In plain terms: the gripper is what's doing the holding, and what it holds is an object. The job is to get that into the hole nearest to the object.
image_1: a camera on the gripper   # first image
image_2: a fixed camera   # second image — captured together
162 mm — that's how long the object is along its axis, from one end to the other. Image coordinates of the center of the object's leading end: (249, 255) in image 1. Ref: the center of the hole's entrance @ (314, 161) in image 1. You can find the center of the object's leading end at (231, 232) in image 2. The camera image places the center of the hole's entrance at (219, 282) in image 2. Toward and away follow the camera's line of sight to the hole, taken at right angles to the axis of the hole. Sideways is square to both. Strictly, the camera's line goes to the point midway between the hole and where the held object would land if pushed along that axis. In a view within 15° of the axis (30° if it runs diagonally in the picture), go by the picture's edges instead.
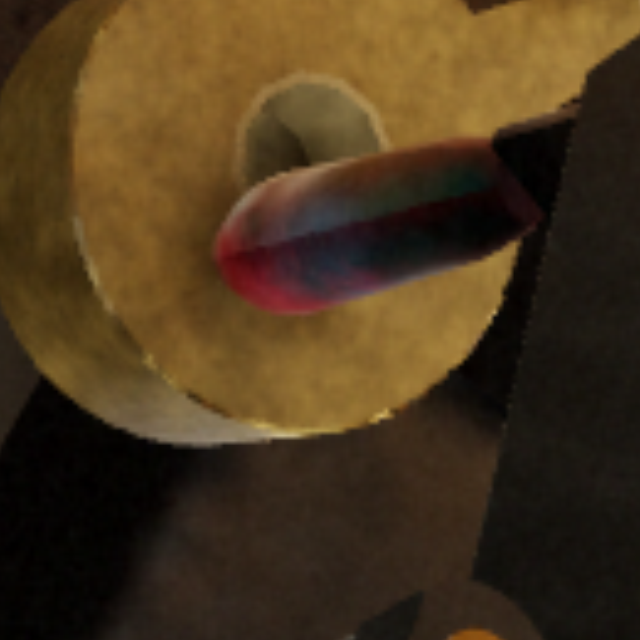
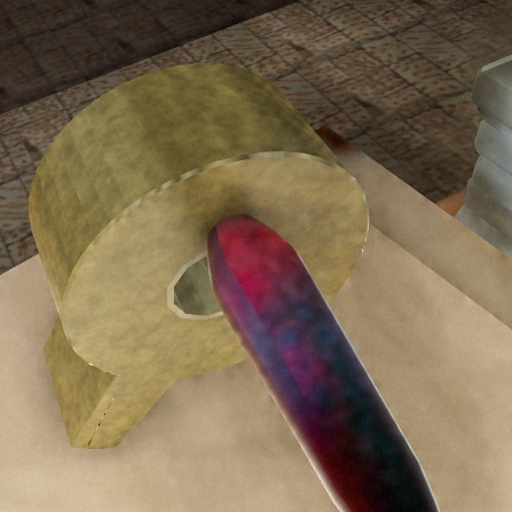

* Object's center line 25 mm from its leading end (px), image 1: (351, 228)
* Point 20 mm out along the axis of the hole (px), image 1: (393, 136)
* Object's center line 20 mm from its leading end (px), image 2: (280, 316)
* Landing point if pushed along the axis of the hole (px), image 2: (229, 228)
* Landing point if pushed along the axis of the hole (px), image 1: (245, 256)
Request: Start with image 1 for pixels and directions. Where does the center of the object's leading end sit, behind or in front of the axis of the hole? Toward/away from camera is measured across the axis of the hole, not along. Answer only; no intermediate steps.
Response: In front
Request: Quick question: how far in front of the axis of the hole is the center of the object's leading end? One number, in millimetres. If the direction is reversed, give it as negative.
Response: +12.6
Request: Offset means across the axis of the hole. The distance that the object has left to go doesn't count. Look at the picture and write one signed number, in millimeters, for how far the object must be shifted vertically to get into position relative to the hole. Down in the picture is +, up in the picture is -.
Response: -9.0 mm
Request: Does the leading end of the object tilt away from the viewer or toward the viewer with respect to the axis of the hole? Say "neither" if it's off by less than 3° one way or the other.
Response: neither
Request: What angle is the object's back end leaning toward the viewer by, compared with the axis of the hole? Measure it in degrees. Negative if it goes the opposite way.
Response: -1
